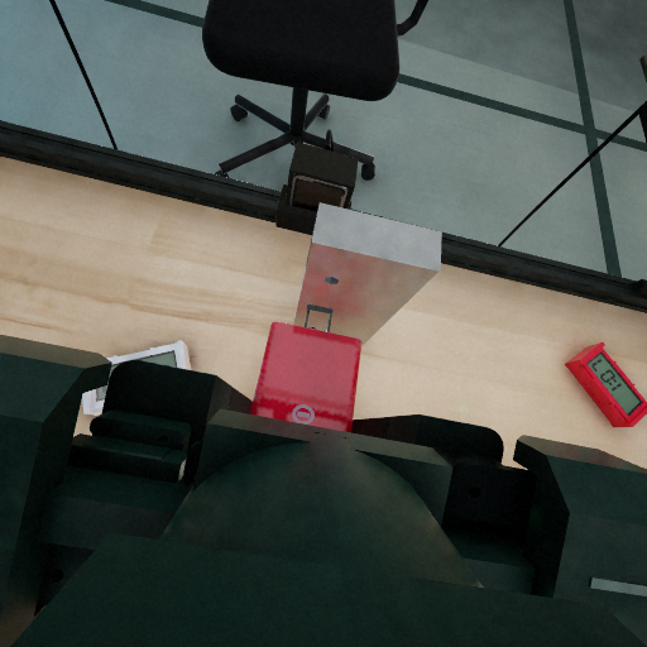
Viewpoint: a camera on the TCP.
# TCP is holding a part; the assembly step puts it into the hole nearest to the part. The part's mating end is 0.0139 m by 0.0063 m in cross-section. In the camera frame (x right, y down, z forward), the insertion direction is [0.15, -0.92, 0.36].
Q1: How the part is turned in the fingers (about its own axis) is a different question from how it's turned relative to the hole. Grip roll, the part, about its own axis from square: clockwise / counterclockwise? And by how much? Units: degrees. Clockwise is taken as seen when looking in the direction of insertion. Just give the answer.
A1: 0°
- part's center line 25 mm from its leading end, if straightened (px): [312, 354]
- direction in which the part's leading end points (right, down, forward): [0.16, -0.91, 0.39]
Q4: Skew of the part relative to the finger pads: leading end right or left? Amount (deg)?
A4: 0°
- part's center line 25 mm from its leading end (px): [312, 353]
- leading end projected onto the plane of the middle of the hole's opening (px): [319, 311]
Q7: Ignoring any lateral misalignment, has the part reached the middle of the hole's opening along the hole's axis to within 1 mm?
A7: yes
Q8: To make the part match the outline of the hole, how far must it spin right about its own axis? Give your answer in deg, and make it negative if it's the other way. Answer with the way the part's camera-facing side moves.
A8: 0
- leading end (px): [319, 312]
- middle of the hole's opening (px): [320, 309]
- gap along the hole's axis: 0.4 mm
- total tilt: 2°
